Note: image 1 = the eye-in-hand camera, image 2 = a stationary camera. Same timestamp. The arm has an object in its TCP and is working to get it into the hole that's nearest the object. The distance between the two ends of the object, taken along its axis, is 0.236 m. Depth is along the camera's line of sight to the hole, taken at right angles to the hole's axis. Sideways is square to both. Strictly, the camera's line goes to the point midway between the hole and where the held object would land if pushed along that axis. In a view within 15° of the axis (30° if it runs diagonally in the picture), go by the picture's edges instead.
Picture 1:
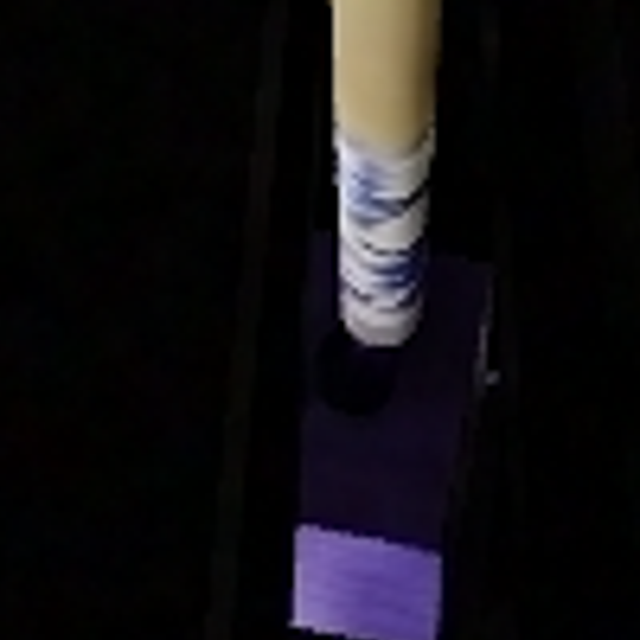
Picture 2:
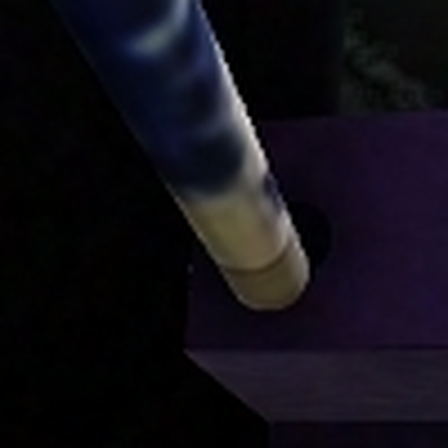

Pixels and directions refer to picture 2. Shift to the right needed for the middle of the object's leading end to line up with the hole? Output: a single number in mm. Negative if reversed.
4

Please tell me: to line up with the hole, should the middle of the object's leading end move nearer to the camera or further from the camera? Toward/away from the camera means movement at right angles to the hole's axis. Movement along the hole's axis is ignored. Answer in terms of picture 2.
further

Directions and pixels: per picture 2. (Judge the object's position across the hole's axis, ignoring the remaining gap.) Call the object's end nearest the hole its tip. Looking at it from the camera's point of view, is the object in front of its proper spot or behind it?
front

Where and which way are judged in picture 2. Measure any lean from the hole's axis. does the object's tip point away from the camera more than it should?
no

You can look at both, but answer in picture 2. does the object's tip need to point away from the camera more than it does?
yes
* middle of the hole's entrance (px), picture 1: (356, 369)
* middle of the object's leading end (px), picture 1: (382, 305)
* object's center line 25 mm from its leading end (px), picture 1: (383, 247)
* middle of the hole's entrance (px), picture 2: (292, 237)
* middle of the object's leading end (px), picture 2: (272, 279)
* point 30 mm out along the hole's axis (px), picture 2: (216, 67)
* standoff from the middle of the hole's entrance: 2 mm
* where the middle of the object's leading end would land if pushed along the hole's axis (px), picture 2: (277, 287)
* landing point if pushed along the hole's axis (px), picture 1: (382, 313)

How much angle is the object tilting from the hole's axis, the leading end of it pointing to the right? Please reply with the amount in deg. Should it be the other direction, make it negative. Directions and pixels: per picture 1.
0
